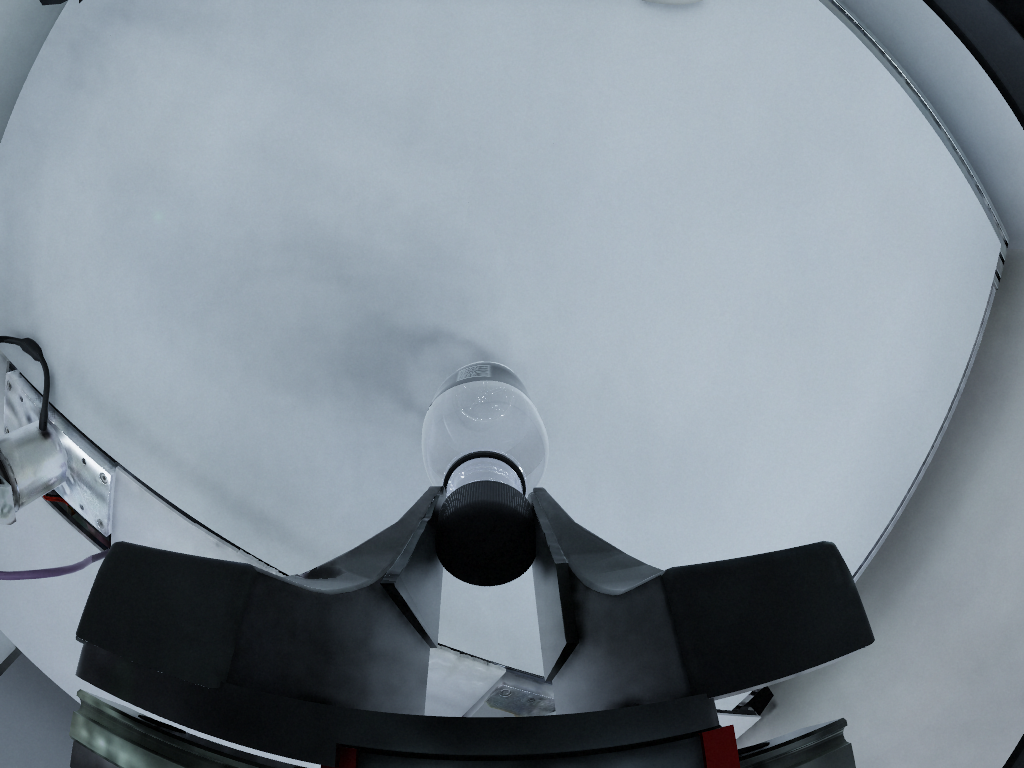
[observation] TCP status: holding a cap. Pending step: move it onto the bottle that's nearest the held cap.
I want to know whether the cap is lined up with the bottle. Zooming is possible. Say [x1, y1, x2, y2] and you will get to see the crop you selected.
[390, 390, 580, 580]
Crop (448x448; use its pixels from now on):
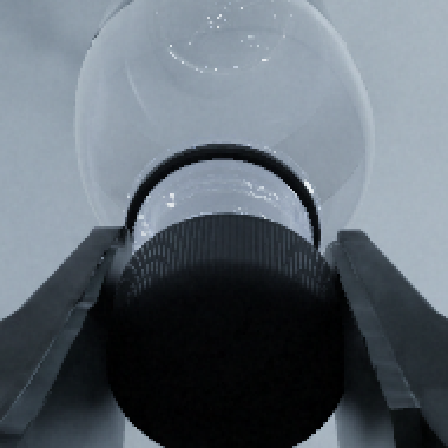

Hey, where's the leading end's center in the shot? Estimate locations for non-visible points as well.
(228, 314)

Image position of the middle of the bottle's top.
(223, 282)

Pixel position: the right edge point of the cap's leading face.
(342, 312)

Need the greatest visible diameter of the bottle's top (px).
172 px

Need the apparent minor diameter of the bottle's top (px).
147 px

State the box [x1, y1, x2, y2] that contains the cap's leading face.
[114, 212, 342, 405]

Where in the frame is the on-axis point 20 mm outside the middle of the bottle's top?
(224, 357)

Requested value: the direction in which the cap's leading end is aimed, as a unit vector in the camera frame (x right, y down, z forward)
[-0.04, -0.23, 0.97]

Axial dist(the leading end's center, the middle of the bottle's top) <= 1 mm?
No

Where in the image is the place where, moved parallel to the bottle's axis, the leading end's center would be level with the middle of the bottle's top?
(227, 262)

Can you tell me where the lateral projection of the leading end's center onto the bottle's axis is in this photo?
(224, 334)

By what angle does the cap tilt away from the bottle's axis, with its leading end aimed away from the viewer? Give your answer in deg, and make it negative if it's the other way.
0

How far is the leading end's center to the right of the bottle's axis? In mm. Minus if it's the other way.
+1

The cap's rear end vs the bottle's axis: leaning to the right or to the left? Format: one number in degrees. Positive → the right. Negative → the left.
-1

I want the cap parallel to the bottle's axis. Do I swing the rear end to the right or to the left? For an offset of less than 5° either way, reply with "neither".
neither

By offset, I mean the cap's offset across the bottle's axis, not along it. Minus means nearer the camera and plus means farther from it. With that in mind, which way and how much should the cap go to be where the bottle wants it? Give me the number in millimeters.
+3 mm

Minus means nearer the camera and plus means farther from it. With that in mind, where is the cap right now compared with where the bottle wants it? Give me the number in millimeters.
-3 mm
